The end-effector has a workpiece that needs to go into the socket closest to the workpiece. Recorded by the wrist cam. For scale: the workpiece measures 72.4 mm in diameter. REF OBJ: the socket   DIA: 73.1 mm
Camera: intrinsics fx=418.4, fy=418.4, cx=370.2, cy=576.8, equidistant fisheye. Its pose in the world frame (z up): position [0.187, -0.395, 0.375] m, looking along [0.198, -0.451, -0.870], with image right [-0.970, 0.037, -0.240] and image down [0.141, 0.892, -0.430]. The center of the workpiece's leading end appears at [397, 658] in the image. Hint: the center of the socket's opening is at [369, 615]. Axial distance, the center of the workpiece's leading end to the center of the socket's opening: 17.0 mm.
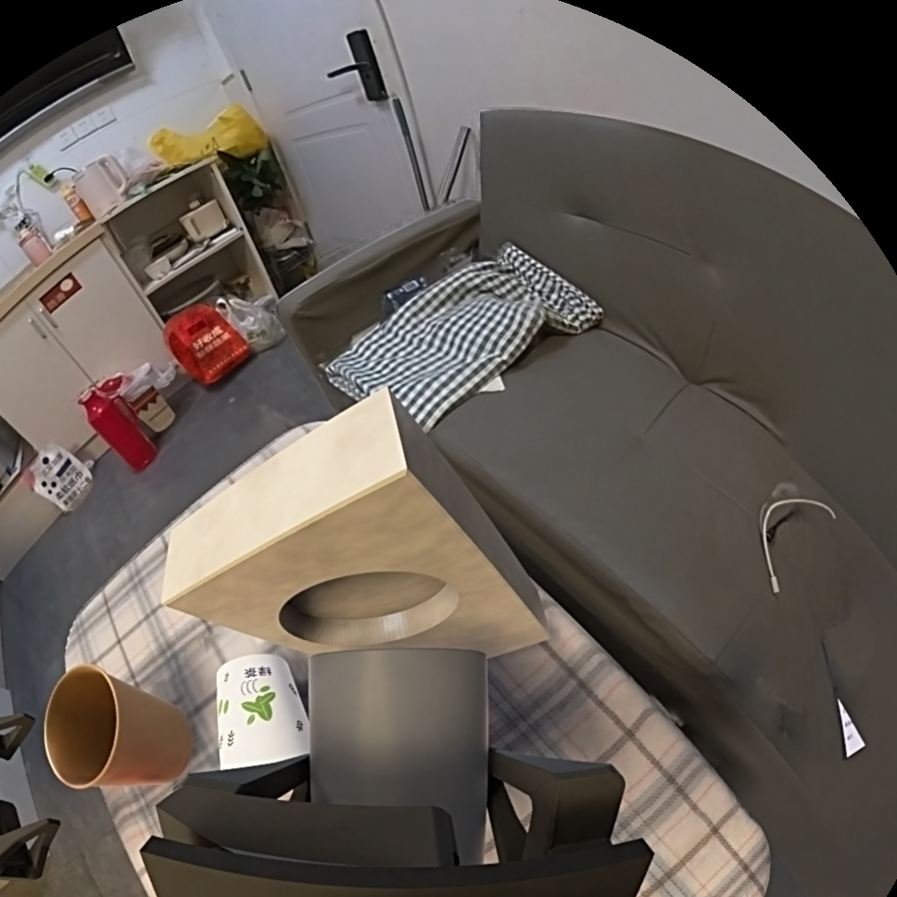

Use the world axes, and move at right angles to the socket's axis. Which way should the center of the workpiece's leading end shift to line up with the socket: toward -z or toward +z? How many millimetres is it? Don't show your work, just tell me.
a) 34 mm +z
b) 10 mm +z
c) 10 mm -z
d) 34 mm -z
b
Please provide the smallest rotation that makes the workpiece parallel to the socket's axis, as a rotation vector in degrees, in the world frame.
[10, 1, 9]
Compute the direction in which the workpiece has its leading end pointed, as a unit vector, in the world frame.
[-0.07, -0.98, 0.17]
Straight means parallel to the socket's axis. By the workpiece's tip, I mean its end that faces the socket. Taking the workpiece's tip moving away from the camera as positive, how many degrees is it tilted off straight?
-11°
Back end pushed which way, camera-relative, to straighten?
Toward the camera.
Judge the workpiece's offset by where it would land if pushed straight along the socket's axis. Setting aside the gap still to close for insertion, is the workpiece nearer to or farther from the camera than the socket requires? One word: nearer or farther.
farther
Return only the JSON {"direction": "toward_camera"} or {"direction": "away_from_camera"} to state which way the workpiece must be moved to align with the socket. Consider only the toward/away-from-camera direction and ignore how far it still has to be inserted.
{"direction": "toward_camera"}
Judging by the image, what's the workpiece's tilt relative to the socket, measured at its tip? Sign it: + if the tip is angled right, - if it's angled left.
7°
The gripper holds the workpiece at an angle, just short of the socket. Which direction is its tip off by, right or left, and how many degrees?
Right, 7 degrees
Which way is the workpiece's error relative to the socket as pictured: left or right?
Right
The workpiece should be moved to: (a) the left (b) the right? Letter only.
a
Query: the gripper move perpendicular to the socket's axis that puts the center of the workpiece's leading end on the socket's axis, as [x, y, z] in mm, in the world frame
[7.5, 0.6, 10.2]
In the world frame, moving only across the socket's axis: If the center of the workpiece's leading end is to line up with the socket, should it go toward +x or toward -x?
+x
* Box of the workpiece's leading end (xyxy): [309, 647, 486, 665]
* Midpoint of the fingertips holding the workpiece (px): [398, 766]
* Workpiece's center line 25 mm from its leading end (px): [398, 719]
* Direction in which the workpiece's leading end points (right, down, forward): [-0.01, -0.96, 0.29]
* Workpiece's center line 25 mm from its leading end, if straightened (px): [406, 718]
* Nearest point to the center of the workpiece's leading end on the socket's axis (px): [374, 655]
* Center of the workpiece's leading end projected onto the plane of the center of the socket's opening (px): [392, 620]
